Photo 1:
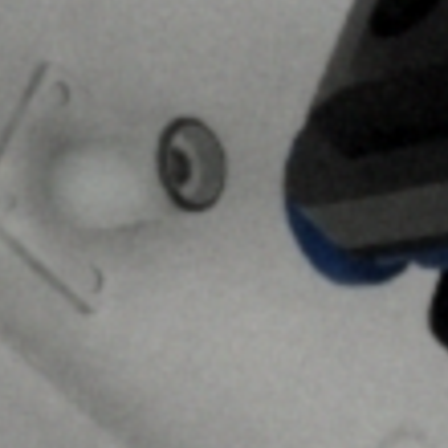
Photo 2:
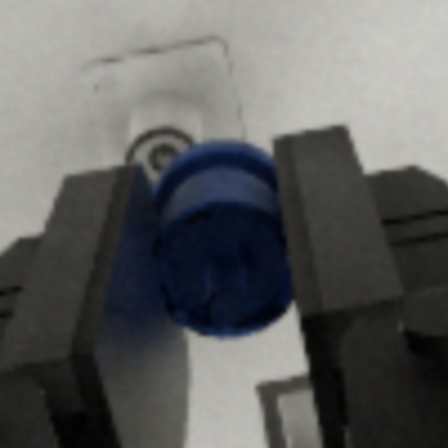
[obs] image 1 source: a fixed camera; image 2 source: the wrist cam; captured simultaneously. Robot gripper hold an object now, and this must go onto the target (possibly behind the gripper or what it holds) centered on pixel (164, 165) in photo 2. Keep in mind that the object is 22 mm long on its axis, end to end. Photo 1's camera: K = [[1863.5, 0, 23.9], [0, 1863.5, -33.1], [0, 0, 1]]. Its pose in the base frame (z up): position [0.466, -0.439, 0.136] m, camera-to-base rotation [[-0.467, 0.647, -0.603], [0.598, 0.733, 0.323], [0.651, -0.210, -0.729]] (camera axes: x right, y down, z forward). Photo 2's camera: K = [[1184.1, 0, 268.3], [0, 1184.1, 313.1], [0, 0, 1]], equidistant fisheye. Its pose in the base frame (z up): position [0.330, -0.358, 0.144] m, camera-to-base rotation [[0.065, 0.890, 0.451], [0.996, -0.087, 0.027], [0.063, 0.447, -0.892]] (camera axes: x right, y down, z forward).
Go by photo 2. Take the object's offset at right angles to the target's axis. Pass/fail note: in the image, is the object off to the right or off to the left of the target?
Off to the right
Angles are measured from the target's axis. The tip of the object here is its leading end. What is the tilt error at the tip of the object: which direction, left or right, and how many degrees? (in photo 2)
Right, 2°
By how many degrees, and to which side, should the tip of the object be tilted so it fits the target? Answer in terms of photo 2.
2° to the left
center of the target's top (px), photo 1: (195, 163)
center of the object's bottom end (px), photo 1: (339, 200)
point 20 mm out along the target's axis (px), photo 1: (376, 130)
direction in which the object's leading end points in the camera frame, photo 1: [-0.63, 0.22, 0.75]
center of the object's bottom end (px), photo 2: (224, 207)
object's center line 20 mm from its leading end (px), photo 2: (224, 298)
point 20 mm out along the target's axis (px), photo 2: (160, 237)
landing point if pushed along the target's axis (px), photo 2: (221, 165)
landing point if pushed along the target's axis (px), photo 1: (231, 217)
